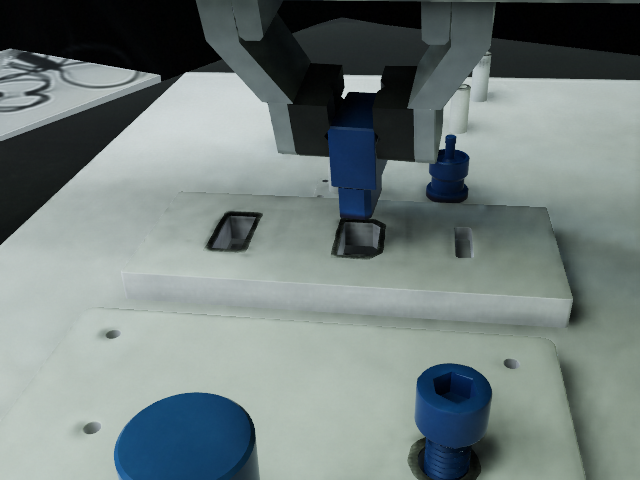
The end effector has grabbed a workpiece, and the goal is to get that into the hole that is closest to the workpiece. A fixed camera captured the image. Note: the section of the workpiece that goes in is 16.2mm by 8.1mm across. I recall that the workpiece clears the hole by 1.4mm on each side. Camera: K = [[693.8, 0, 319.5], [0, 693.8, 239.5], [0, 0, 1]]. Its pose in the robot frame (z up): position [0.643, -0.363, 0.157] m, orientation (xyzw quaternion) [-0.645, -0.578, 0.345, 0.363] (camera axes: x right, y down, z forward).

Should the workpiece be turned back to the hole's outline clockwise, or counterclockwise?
counterclockwise
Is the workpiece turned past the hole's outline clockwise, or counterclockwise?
clockwise
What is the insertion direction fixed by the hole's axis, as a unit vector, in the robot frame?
[0.00, 0.00, -1.00]
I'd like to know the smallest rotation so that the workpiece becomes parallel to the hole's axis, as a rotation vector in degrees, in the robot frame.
[-3, -6, 0]
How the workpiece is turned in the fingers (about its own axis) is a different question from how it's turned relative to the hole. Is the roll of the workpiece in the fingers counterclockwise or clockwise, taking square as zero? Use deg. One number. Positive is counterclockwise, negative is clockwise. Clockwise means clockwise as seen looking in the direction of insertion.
-1
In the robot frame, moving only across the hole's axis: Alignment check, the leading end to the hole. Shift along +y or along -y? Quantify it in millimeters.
0.3 mm +y
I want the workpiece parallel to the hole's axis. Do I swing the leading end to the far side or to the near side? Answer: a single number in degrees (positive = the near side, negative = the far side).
6
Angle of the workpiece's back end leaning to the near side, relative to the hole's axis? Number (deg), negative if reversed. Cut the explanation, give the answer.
6
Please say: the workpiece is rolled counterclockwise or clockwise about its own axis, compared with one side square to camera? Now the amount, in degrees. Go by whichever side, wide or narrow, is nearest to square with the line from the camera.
14 deg clockwise
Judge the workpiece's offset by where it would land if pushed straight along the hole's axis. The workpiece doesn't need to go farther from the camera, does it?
Yes, it does.
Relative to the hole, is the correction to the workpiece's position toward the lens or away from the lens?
Away from the lens
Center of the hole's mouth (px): [359, 237]
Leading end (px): [362, 202]
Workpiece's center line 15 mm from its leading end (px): [360, 152]
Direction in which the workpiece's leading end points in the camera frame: [0.07, 0.81, 0.59]
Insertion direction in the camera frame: [0.03, 0.87, 0.50]
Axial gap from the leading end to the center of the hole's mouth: 14.1 mm
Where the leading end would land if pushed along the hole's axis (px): [361, 247]
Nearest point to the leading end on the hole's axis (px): [360, 192]
